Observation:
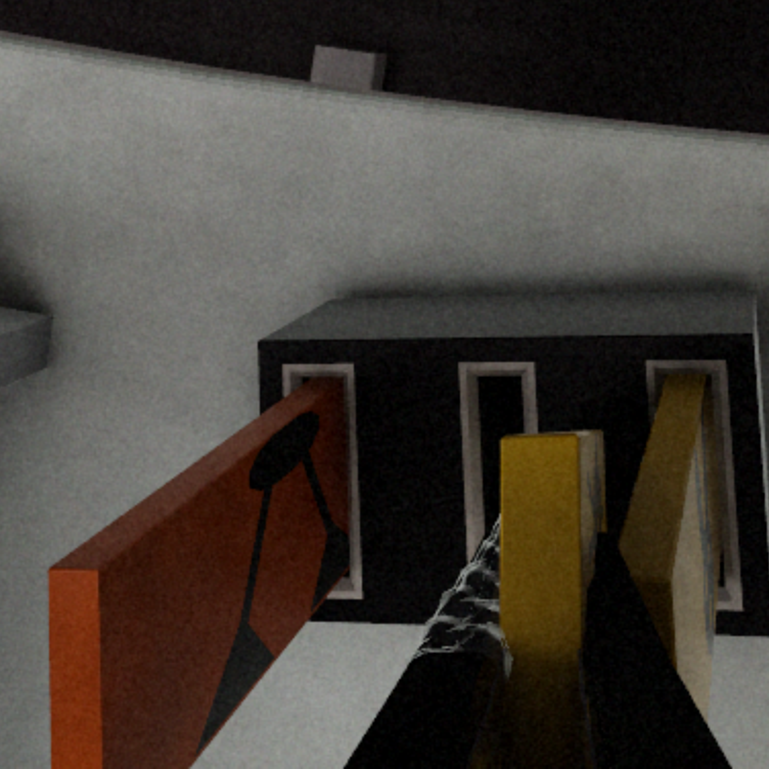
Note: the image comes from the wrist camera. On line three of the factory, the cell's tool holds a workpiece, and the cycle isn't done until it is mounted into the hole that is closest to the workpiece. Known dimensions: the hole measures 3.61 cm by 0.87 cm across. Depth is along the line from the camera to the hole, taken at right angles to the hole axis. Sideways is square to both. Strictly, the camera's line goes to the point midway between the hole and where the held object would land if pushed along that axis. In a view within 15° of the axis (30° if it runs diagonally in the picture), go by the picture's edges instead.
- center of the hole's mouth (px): (501, 481)
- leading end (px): (586, 542)
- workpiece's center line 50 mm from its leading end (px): (569, 587)
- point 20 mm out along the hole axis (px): (468, 536)
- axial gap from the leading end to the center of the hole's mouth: 7.5 mm
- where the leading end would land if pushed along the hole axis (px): (593, 521)
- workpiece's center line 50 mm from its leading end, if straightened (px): (510, 753)
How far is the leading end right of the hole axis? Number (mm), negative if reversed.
17.3
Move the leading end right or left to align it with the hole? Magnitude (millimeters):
left, 17.3 mm
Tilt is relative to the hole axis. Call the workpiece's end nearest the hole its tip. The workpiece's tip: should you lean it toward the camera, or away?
toward
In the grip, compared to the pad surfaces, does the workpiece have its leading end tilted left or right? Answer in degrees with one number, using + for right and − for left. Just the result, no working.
0
